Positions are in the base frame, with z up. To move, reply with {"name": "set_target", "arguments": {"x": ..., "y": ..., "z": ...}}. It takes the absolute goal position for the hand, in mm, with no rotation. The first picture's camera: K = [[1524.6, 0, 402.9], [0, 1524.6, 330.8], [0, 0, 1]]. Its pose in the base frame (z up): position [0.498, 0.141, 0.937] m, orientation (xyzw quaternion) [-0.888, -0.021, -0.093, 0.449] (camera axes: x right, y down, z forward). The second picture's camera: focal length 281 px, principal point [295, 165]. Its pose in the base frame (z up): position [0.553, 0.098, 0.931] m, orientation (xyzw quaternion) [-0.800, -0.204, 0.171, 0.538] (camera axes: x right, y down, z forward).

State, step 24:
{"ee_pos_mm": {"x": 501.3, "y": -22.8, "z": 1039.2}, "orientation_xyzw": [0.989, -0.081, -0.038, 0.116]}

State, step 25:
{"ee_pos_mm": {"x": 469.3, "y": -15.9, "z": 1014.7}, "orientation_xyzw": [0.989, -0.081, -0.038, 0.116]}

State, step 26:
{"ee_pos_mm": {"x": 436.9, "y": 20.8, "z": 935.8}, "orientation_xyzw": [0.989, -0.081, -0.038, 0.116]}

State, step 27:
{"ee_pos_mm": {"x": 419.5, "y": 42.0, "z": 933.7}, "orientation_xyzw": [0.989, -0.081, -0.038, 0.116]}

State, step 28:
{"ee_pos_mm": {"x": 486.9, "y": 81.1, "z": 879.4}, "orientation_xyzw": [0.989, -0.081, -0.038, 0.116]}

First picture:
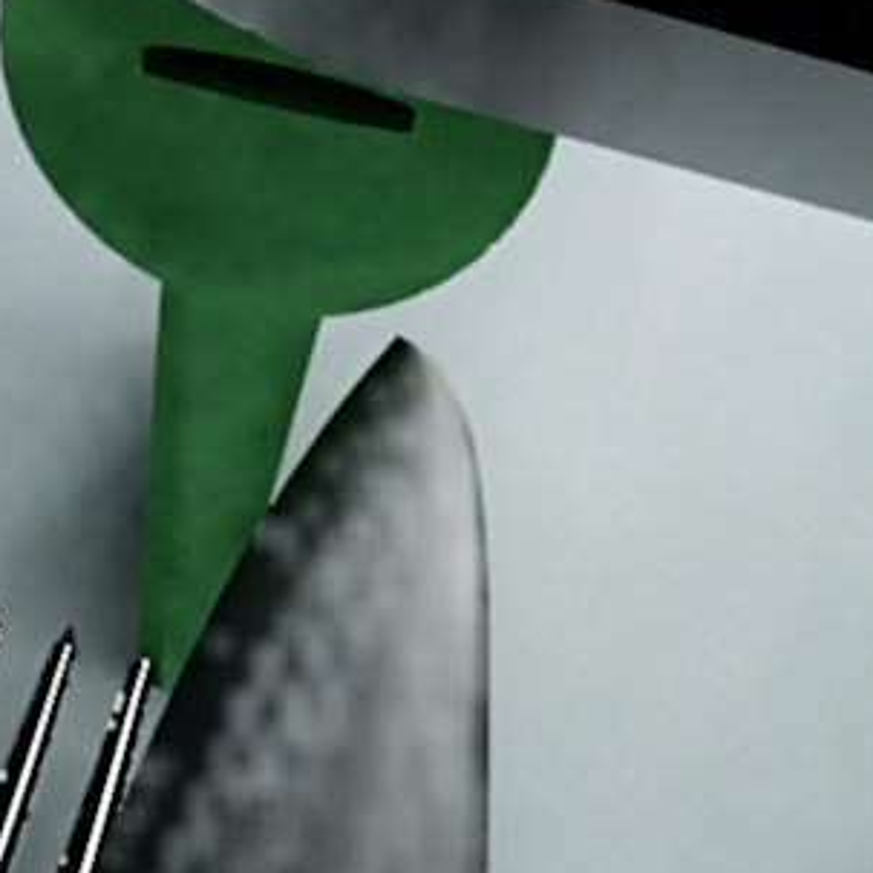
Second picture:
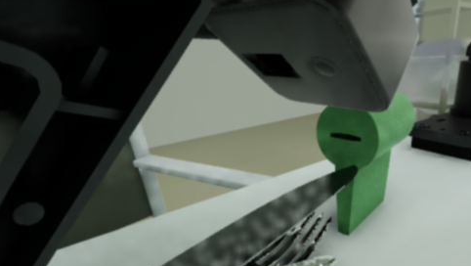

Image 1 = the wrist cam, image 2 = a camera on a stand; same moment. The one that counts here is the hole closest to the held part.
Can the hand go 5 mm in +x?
{"name": "set_target", "arguments": {"x": 491.9, "y": 81.1, "z": 879.4}}

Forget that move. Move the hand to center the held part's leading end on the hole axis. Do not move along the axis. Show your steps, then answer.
Now at {"x": 486.9, "y": 81.1, "z": 879.4}
Move by {"x": -11.7, "y": 1.7, "z": 10.1}
x: 486.9 - 11.7 = 475.2
y: 81.1 + 1.7 = 82.8
z: 879.4 + 10.1 = 889.5
Answer: {"name": "set_target", "arguments": {"x": 475.2, "y": 82.8, "z": 889.5}}

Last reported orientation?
[0.989, -0.081, -0.038, 0.116]
